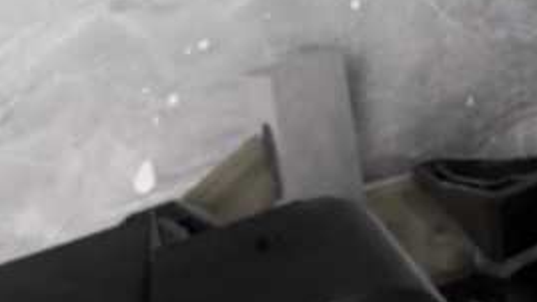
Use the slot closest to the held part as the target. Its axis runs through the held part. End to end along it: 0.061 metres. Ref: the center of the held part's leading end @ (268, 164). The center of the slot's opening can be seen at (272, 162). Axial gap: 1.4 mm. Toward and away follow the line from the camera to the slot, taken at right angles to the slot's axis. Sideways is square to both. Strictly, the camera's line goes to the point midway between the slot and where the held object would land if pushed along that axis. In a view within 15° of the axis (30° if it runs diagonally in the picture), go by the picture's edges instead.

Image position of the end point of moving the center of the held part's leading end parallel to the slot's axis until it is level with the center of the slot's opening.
(271, 162)

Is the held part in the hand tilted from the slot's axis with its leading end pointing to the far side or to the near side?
far side

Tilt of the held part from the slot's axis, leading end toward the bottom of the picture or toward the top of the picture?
up

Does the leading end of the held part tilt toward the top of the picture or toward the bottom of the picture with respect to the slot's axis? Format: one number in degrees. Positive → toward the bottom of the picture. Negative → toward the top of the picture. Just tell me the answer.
-14

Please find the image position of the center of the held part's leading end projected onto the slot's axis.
(269, 163)

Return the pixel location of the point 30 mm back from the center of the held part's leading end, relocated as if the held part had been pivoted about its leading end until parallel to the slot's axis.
(193, 198)

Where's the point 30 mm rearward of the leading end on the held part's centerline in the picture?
(216, 215)

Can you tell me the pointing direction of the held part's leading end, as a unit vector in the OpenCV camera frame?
[0.50, -0.27, 0.82]
